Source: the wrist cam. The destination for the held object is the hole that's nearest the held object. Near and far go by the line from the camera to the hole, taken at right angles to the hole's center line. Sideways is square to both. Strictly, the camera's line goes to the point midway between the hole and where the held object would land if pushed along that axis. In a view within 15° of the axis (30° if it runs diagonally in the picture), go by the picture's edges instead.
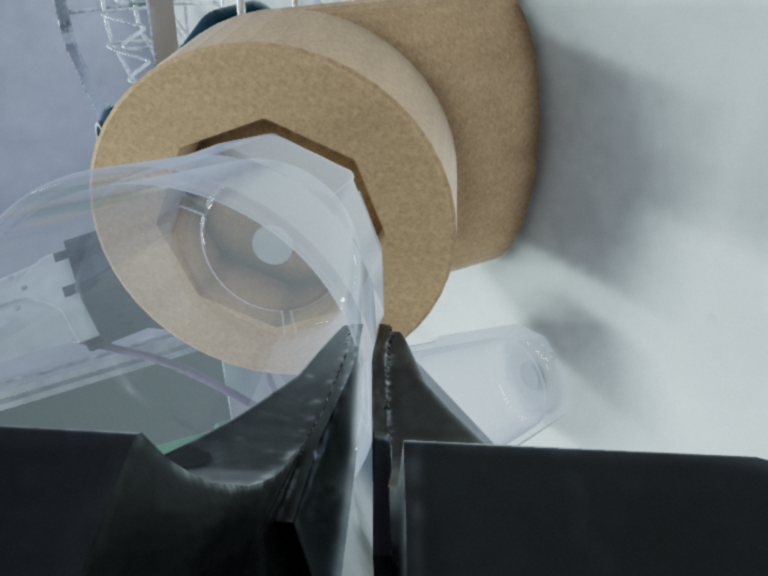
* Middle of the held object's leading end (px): (275, 241)
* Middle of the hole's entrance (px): (271, 232)
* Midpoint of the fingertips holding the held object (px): (370, 318)
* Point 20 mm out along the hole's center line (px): (255, 263)
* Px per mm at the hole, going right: 3.1
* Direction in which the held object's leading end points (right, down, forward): [0.11, -0.38, 0.92]
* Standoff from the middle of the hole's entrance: 8 mm
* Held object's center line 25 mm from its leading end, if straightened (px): (255, 283)
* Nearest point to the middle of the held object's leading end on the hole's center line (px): (264, 245)
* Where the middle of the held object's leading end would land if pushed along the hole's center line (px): (281, 228)
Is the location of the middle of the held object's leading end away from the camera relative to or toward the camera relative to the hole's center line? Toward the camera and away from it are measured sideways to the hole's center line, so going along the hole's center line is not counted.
Toward
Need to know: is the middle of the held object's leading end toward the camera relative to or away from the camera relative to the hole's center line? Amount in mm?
Toward, 3 mm
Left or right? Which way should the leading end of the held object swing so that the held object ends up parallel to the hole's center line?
Left
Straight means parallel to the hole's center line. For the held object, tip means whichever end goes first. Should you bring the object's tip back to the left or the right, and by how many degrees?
The left, 6°
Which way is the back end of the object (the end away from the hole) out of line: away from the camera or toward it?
Toward it
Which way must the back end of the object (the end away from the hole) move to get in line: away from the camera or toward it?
Away from the camera
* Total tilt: 10°
